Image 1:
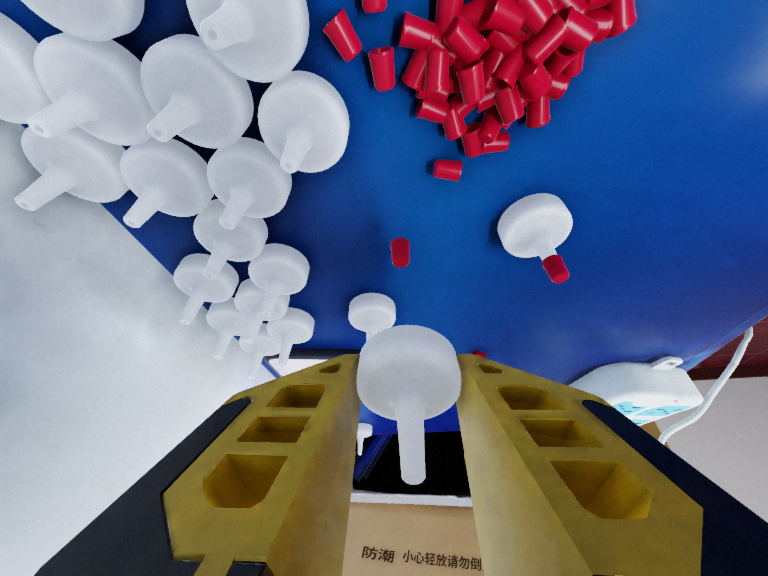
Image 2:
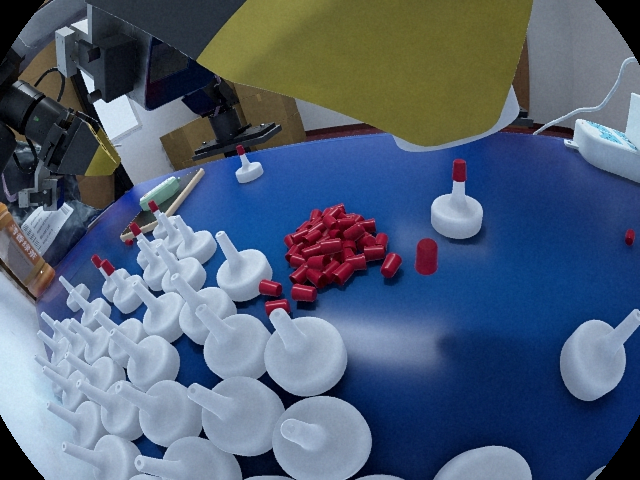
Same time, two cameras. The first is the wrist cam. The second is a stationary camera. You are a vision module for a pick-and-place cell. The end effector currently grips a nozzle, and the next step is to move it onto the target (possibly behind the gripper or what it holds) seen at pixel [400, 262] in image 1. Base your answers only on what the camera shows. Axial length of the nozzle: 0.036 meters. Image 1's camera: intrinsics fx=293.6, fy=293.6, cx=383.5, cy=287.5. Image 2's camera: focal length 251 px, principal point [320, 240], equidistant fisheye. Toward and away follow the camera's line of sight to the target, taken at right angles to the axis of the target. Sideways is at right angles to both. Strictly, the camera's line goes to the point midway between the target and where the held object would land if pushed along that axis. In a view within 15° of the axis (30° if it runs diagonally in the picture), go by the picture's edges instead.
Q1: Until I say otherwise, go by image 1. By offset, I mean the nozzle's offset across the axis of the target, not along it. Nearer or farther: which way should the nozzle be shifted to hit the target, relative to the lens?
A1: Nearer

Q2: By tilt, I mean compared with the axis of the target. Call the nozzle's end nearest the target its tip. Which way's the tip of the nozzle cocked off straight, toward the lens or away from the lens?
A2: Away

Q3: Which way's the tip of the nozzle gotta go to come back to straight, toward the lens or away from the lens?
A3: Toward
